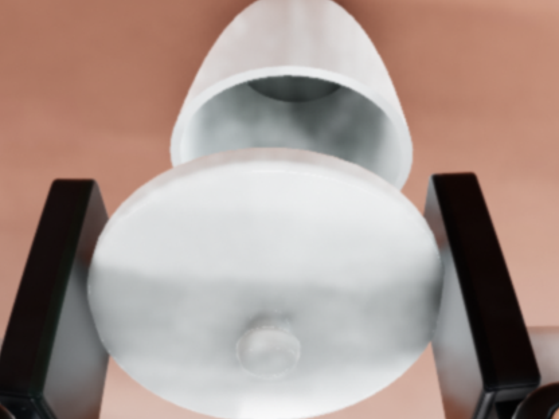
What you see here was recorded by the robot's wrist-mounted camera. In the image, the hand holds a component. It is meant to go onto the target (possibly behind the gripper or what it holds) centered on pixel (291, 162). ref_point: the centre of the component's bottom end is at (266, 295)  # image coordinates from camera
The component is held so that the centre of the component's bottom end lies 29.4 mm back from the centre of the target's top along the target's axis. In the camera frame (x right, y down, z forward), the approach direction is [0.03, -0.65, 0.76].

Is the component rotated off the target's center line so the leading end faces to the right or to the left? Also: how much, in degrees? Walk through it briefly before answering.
Leading end at (266, 295)
10 mm back along its center line: (268, 345)
If it were straight, that would be at (263, 356)
The difference has a component of 4.7 px to the right
At about 7.4 px/mm, that's 4.7 / 7.4 = 0.6 mm
Its back end leans asin(0.6 / 10) = 3° that way, so its leading end points to the left
Answer: left, 3°

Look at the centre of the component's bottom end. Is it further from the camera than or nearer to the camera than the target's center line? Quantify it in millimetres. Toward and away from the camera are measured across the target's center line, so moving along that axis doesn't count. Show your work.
Leading end at (266, 295), target at (291, 162)
Gap along the axis ≈ 29.4 mm
Pushed straight on, it lands at (275, 152)
Its miss has a component of 8.8 px nearer to the camera
Scale that way ≈ 3.97 px/mm
Offset = 8.8 / 3.97 = 2.2 mm
Answer: nearer, 2.2 mm

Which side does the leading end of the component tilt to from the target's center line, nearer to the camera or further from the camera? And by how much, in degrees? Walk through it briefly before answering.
If it were straight, the component would be seen about 58° from end-on
It's seen about 43° from end-on
Its back end leans 58 - 43 = 15° nearer to the camera, so its leading end points further from the camera
Answer: further, 15°

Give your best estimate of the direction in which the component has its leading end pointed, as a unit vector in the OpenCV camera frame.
[-0.04, -0.45, 0.89]
